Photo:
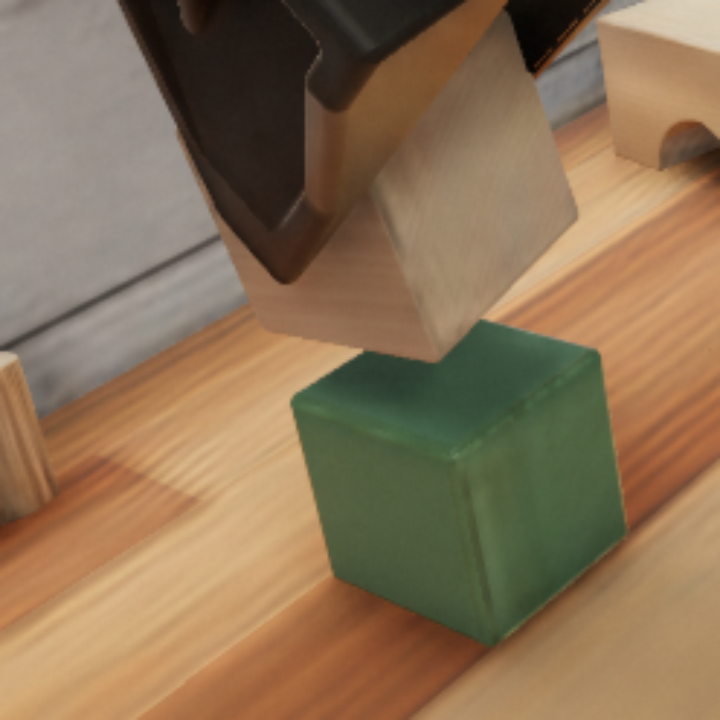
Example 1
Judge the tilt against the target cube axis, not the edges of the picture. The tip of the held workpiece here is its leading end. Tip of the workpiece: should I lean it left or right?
Left.
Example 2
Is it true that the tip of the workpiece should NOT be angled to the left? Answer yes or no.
no
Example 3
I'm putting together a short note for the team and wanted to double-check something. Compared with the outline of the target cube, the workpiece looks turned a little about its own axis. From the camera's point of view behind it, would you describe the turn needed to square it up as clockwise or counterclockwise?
Clockwise
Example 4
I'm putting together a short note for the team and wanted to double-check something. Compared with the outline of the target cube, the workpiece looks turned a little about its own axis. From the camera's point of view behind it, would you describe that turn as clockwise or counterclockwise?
Counterclockwise
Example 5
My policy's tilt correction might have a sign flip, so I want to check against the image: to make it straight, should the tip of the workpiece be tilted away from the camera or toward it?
The tip should be tilted toward the camera.
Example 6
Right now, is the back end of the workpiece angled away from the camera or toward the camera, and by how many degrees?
Toward the camera, 5 degrees
